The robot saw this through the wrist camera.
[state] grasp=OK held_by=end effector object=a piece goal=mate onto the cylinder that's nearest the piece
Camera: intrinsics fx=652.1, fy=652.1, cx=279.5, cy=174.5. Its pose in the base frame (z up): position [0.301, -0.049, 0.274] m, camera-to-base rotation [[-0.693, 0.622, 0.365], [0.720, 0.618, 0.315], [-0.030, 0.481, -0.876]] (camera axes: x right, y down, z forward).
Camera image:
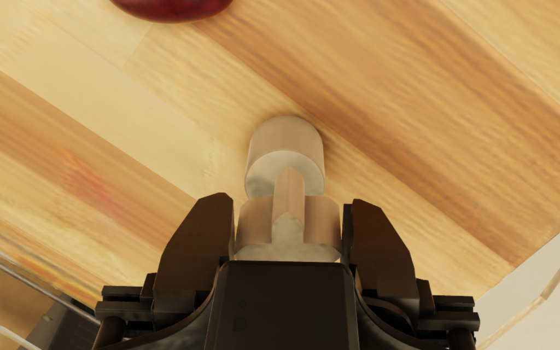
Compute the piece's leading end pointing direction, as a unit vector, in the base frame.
[-0.08, -0.06, -0.99]

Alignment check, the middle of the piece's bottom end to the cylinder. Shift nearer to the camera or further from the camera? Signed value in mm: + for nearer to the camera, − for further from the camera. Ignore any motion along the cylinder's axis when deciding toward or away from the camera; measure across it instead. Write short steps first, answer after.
Leading end at (289, 207), cylinder at (284, 185)
Gap along the axis ≈ 13.6 mm
Pushed straight on, it lands at (290, 187)
Its miss has a component of 1.4 px further from the camera
Scale that way ≈ 2.45 px/mm
Offset = 1.4 / 2.45 = 0.6 mm
Answer: 0.6

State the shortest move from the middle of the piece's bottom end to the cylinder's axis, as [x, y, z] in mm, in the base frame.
[0.9, -1.9, 0.0]

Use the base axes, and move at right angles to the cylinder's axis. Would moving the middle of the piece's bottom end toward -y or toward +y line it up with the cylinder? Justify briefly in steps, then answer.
Move to the right ≈ -2.0 mm, along [-0.67, 0.74, 0.00]
Move further from the camera ≈ -0.6 mm, along [0.74, 0.67, 0.00]
y: -2.0 × 0.74 + -0.6 × 0.67 = -1.9 mm
Answer: -y

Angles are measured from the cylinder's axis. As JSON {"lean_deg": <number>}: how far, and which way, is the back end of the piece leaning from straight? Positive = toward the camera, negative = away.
{"lean_deg": -6}

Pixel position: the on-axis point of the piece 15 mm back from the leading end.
(288, 236)

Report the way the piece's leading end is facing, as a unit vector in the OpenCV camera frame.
[0.04, -0.57, 0.82]

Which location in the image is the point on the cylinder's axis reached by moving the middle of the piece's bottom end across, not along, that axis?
(283, 205)
